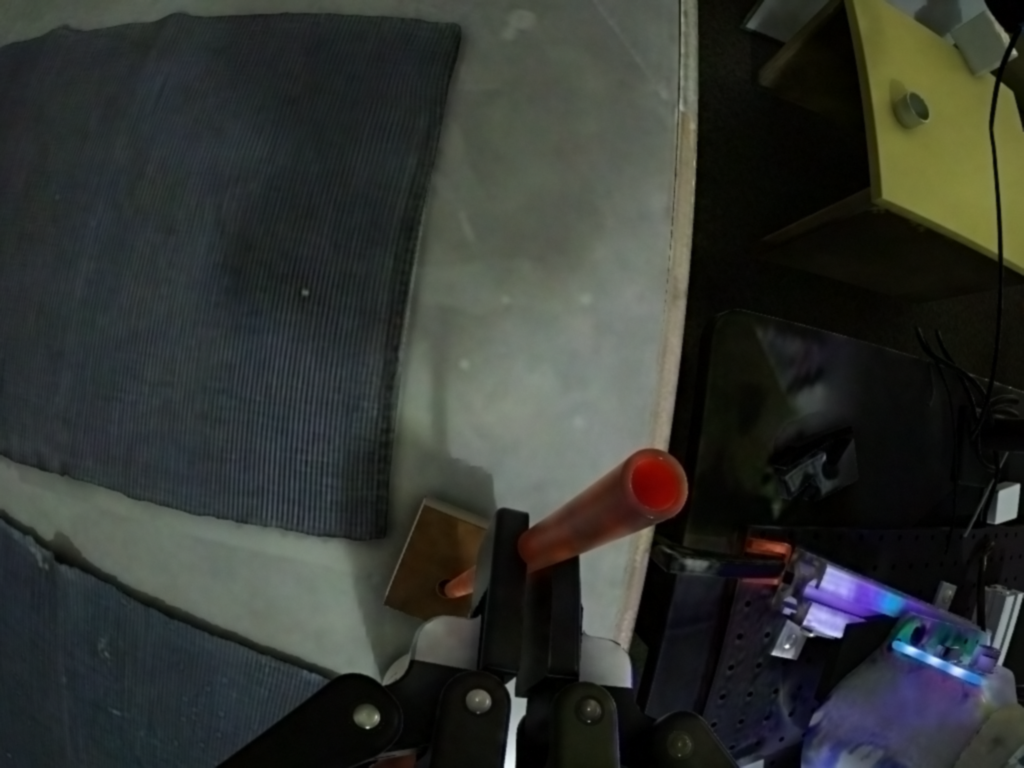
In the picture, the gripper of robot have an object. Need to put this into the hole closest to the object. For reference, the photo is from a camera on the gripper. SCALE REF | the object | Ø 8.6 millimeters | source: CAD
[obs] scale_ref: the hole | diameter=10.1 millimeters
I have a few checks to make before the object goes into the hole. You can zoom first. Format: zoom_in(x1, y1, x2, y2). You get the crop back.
zoom_in(410, 540, 510, 640)
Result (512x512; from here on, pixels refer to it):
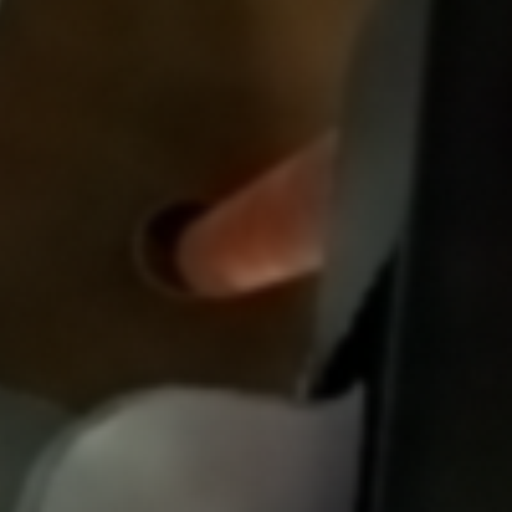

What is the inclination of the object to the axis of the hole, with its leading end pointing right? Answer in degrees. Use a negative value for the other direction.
-6

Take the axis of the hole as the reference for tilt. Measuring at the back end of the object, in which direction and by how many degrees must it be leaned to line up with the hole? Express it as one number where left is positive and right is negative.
+6°

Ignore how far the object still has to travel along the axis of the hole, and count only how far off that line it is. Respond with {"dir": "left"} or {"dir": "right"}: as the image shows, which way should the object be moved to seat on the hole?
{"dir": "left"}

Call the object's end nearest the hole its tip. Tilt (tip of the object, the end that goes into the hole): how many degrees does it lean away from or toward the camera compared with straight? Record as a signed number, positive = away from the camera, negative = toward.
23°

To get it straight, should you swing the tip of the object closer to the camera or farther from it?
closer

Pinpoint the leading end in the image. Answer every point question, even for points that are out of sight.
(219, 255)

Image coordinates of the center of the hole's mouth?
(190, 247)

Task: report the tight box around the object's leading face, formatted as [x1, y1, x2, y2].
[176, 214, 261, 297]

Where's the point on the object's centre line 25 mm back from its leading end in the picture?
(246, 242)

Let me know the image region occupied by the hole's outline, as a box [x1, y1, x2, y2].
[140, 201, 239, 292]

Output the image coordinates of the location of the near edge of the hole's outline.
(188, 201)

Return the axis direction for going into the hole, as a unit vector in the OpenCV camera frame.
[-0.12, 0.02, 0.99]

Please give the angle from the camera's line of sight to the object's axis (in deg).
6

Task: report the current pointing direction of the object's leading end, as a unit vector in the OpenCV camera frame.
[-0.21, 0.42, 0.88]

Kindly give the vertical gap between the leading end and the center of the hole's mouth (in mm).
1.7

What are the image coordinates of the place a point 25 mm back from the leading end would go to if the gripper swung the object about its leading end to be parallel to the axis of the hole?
(224, 349)

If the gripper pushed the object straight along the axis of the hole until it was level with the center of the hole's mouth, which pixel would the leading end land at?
(218, 249)

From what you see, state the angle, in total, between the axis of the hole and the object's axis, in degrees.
24
